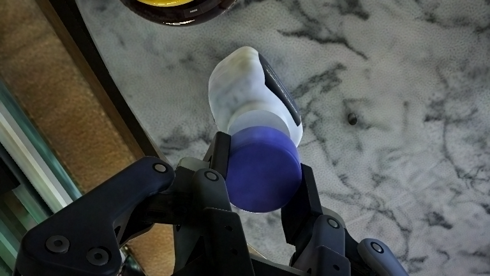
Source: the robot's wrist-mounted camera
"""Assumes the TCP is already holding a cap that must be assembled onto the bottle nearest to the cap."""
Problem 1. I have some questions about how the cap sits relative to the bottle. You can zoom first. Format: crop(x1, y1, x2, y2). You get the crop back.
crop(190, 70, 350, 230)
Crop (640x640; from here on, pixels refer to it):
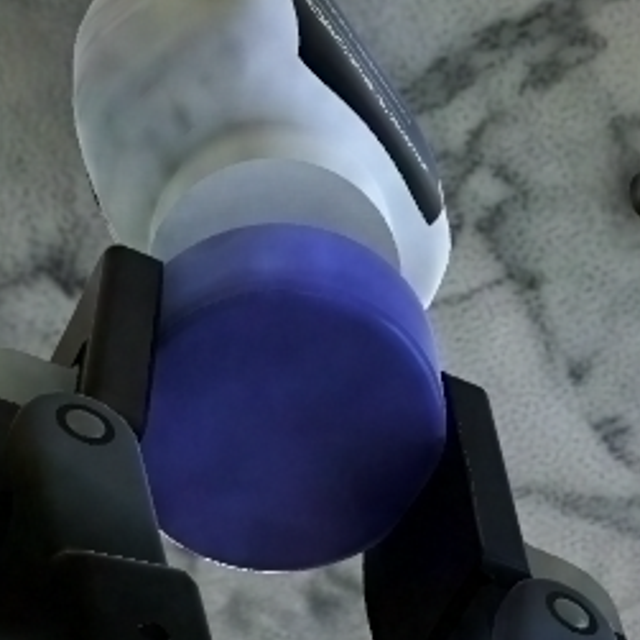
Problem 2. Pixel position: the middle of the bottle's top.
(273, 284)
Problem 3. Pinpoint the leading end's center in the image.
(276, 370)
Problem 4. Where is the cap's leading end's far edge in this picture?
(286, 505)
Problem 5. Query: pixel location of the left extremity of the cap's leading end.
(113, 381)
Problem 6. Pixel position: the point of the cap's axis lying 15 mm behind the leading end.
(279, 438)
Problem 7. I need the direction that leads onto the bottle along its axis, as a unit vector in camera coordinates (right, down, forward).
[0.00, -0.36, 0.93]
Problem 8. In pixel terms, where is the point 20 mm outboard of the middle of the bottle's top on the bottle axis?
(277, 342)
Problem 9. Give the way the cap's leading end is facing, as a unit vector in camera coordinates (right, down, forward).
[0.01, -0.46, 0.89]
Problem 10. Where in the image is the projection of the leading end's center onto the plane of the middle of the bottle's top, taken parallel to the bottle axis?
(270, 296)
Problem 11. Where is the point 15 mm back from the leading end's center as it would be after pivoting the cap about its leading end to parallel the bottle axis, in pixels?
(279, 425)
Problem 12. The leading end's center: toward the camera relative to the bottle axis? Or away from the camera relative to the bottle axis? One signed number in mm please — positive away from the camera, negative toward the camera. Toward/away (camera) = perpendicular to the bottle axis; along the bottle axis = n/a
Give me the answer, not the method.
1.8
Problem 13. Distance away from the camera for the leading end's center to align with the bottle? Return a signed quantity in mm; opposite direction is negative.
-1.8
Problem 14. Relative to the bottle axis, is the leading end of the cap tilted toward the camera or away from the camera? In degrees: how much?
Toward, 6 deg
